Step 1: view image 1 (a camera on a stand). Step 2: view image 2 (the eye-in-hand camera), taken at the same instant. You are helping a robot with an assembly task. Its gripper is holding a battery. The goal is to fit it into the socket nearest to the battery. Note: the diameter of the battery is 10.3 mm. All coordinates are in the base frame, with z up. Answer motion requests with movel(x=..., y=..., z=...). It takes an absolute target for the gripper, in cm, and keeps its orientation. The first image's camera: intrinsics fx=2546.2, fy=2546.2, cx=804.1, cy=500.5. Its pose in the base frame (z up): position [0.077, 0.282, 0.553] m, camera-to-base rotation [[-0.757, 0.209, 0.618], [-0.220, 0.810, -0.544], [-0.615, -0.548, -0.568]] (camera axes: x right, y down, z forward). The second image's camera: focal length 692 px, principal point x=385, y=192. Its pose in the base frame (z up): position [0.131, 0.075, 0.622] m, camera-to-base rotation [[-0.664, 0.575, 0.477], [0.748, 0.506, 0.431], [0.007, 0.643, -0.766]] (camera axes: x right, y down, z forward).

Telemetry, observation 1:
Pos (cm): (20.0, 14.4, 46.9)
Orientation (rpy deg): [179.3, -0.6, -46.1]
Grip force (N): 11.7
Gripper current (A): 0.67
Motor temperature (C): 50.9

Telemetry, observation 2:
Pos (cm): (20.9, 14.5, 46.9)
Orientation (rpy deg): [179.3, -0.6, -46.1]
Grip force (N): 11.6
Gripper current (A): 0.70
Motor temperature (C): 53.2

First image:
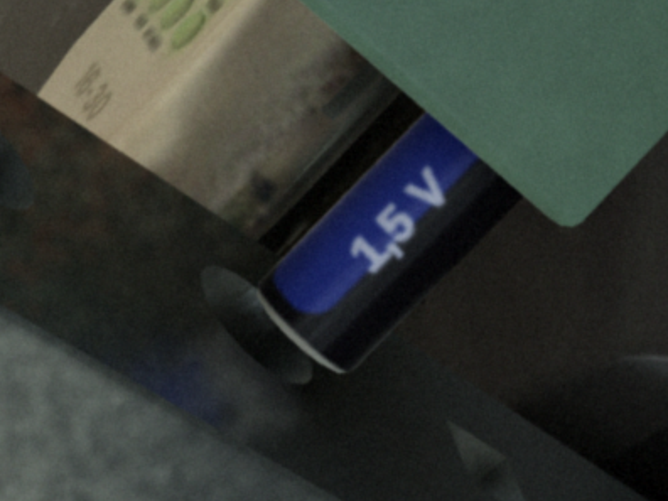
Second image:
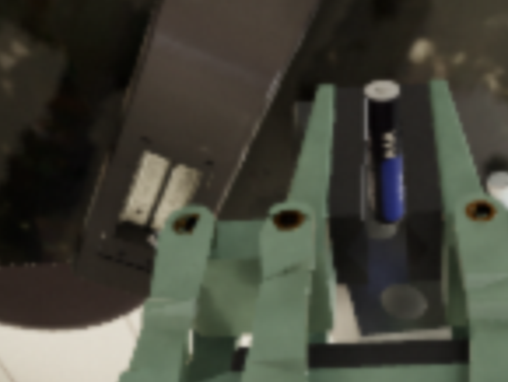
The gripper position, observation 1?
(20.0, 14.4, 46.9)
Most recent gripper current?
0.70 A
